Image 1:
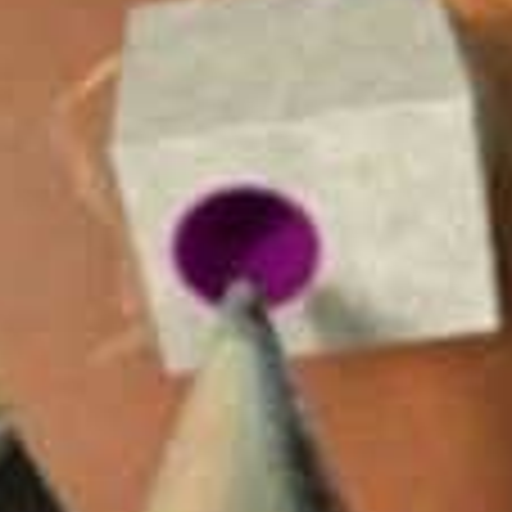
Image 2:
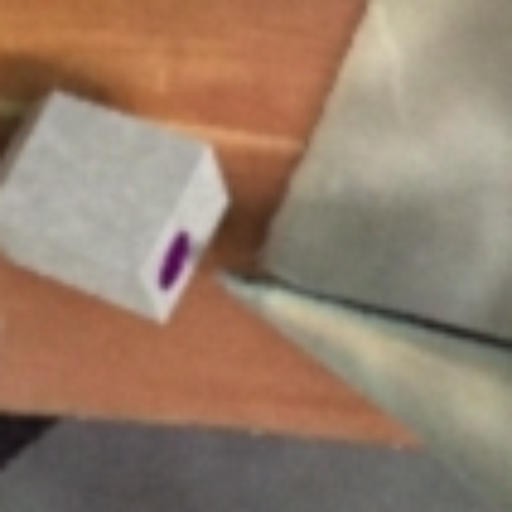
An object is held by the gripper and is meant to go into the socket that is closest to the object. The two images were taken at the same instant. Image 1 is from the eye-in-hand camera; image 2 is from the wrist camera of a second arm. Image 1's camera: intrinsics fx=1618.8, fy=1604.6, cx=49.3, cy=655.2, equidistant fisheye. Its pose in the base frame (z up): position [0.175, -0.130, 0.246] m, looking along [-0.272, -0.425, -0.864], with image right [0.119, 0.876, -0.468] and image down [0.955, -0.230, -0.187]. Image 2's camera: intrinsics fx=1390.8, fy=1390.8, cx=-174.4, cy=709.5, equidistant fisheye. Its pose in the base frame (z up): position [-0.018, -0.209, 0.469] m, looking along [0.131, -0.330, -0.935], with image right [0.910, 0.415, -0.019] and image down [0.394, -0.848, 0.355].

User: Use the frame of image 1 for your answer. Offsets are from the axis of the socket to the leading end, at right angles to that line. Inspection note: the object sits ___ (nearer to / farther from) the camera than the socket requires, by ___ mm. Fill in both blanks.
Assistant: Nearer to, 2.6 mm
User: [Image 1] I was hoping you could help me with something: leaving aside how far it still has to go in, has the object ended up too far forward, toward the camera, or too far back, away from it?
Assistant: forward
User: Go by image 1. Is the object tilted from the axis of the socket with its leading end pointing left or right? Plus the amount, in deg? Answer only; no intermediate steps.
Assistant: 0°
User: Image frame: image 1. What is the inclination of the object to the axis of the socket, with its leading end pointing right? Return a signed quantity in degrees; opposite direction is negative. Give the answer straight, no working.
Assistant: 0
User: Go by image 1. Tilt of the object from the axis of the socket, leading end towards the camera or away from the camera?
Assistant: Towards
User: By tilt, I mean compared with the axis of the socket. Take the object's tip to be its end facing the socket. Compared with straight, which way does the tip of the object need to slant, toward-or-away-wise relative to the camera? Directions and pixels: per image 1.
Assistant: Away from the camera
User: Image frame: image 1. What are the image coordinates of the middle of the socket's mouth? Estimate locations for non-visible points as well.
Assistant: [246, 250]
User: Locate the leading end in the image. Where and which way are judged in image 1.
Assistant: [243, 284]
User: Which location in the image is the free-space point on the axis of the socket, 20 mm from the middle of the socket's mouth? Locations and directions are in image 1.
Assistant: [247, 331]
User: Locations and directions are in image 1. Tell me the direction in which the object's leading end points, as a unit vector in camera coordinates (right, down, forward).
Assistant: [0.07, -0.76, 0.65]
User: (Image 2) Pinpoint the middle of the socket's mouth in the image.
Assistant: [174, 260]
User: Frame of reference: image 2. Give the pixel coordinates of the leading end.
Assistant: [214, 273]
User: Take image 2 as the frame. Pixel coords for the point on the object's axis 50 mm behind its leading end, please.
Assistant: [372, 348]
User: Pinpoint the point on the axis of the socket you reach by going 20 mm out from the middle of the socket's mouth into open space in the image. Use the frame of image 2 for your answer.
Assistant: [236, 286]
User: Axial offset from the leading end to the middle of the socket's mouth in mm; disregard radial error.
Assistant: 13.2 mm
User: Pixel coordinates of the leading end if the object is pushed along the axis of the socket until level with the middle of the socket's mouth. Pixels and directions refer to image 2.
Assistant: [173, 257]
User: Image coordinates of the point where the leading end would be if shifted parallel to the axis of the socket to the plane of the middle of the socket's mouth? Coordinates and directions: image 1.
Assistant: [243, 233]
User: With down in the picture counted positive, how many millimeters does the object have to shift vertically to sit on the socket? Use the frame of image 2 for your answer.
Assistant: 0.9 mm
